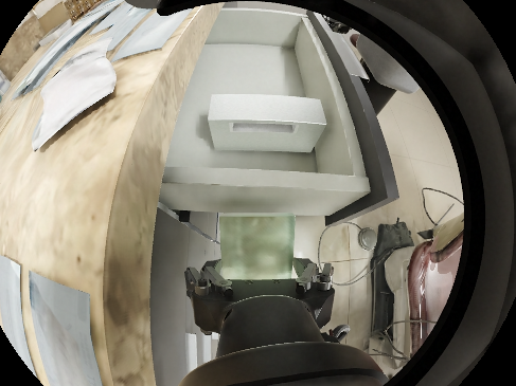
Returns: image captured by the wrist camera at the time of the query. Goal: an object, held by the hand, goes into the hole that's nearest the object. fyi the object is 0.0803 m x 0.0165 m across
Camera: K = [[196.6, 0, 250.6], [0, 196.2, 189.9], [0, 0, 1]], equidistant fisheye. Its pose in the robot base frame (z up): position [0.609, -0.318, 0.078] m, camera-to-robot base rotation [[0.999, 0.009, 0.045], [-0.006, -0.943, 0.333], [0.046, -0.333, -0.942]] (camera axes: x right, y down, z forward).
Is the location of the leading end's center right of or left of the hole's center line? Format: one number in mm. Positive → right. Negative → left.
-11.0
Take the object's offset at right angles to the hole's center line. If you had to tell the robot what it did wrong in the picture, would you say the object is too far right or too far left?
I'd say it's too far left.
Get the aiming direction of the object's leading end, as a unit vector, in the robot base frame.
[-0.02, 0.90, 0.43]
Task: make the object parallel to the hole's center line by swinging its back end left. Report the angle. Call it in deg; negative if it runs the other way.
-1
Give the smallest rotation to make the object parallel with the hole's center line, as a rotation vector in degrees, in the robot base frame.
[-26, 0, -1]
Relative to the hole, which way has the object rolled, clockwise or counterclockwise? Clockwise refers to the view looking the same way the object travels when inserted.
Counterclockwise
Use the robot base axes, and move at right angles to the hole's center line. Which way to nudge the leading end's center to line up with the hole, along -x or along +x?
+x
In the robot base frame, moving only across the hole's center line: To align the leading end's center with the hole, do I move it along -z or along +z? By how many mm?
Hard to tell from this view: somewhere between 6.0 mm -z and 4.0 mm +z. I'd look again from closer, or from another side.
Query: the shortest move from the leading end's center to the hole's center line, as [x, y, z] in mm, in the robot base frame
[11.0, 0.0, 0.9]
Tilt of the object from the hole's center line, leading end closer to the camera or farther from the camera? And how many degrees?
Closer, 26°
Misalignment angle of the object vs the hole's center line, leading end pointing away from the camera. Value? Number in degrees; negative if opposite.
-26
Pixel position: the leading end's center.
[257, 214]
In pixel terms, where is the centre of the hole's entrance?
[264, 127]
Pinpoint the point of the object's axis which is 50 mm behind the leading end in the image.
[257, 256]
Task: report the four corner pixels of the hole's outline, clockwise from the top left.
[232, 122], [296, 125], [293, 133], [232, 131]
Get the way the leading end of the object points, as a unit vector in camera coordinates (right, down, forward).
[-0.01, -0.99, -0.11]
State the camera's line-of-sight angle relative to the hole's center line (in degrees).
52°
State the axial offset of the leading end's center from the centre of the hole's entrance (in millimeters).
114.0 mm
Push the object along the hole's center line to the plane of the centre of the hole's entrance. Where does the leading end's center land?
[255, 127]
